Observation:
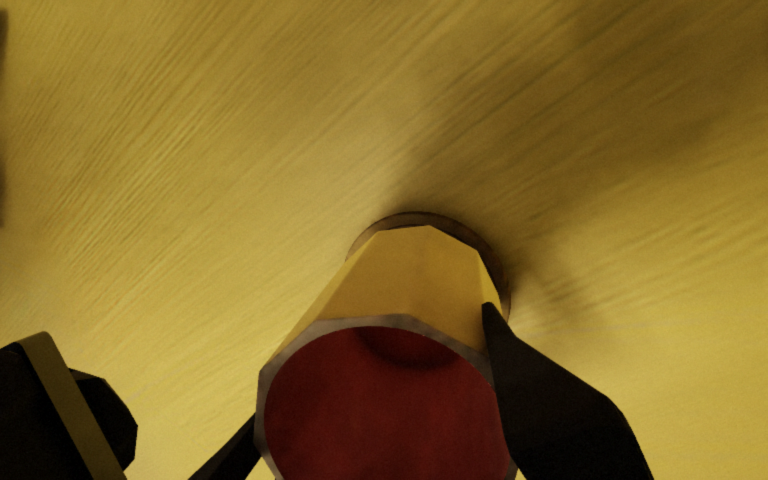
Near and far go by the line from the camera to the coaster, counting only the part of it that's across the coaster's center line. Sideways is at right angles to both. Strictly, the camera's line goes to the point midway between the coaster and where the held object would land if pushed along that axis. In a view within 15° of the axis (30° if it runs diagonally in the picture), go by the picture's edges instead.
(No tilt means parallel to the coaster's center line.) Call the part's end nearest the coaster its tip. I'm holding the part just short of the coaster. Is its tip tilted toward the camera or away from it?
Away from the camera.
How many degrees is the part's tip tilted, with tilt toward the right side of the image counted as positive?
-7°
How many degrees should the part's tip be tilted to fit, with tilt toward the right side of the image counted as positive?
7°
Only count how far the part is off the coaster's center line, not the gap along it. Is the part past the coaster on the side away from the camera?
No
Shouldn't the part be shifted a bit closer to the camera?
No
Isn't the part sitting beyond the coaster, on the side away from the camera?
No
